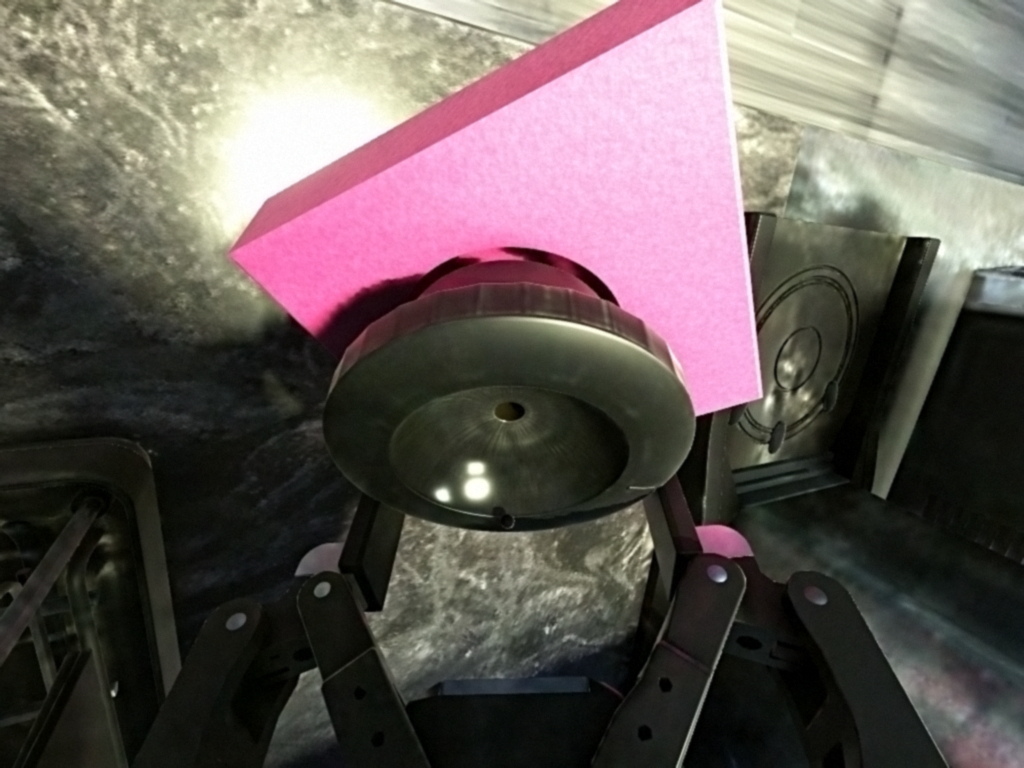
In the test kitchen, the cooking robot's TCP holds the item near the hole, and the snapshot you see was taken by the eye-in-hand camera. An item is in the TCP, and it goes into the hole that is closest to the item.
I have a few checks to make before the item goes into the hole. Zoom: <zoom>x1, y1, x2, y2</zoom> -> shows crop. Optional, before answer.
<zoom>320, 80, 790, 550</zoom>
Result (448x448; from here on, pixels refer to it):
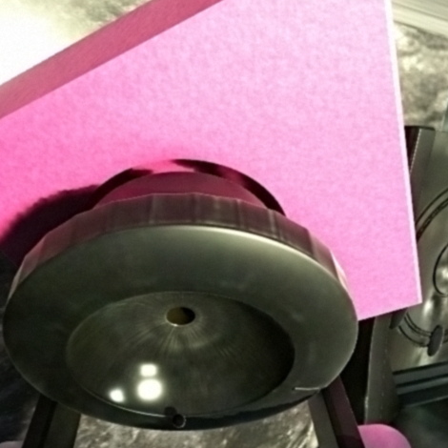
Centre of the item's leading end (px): x=180, y=255

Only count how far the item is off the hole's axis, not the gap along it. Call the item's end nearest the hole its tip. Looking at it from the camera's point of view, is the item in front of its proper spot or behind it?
front

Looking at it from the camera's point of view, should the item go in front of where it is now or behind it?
behind
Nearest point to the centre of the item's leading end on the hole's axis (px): x=179, y=261
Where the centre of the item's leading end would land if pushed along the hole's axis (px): x=180, y=252

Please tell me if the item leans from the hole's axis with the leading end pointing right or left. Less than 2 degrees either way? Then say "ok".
ok

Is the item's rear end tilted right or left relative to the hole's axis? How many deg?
1 degree left
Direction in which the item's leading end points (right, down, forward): [-0.01, -0.75, 0.67]
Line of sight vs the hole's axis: 43 degrees
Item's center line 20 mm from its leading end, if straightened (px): x=182, y=301

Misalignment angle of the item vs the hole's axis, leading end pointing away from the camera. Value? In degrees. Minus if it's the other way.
-1

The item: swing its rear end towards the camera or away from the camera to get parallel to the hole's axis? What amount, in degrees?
1 degree towards
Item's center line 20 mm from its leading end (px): x=180, y=302
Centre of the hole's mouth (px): x=178, y=258
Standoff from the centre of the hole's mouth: 1.5 mm
